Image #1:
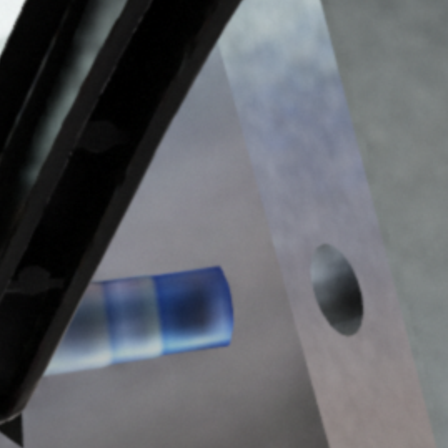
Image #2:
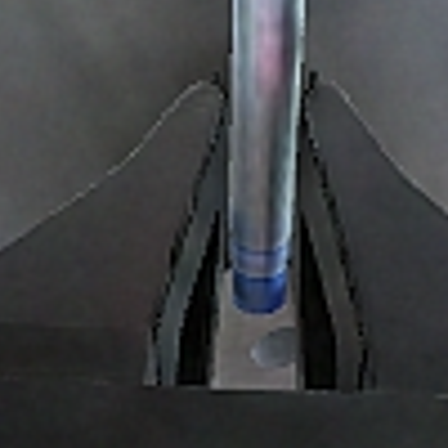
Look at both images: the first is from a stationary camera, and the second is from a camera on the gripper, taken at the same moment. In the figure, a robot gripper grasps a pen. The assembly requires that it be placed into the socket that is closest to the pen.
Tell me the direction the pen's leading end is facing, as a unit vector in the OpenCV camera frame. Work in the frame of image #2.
[-0.03, 0.79, 0.61]
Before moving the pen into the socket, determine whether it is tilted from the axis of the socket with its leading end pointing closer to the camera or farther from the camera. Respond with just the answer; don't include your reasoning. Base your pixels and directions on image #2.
Farther
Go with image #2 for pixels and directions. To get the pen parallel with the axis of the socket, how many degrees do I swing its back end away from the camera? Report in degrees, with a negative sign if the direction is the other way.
5
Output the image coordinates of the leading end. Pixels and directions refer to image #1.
(229, 305)
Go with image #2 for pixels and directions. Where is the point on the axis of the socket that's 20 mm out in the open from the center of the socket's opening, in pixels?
(242, 240)
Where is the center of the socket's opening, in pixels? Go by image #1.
(336, 290)
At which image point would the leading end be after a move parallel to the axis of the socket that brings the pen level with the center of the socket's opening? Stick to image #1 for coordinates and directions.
(337, 267)
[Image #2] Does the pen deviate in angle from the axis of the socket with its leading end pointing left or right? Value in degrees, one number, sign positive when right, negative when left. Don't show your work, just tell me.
-18
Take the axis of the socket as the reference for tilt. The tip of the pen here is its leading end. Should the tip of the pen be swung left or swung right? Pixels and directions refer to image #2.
It should be swung right.
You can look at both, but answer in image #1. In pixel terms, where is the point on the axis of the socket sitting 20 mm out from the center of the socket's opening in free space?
(146, 356)
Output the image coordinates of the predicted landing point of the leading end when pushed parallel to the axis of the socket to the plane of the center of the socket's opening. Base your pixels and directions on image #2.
(281, 359)
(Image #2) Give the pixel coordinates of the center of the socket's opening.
(282, 346)
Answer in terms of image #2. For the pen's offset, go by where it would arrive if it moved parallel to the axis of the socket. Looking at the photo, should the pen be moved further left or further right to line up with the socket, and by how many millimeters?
Further right, 0.8 mm
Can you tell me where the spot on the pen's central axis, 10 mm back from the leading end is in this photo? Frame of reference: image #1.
(122, 320)
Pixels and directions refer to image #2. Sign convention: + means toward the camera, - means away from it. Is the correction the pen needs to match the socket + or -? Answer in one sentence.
The correction is -.
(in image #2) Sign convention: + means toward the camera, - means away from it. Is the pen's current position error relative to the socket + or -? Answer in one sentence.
The error is +.
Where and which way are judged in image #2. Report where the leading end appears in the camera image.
(258, 300)
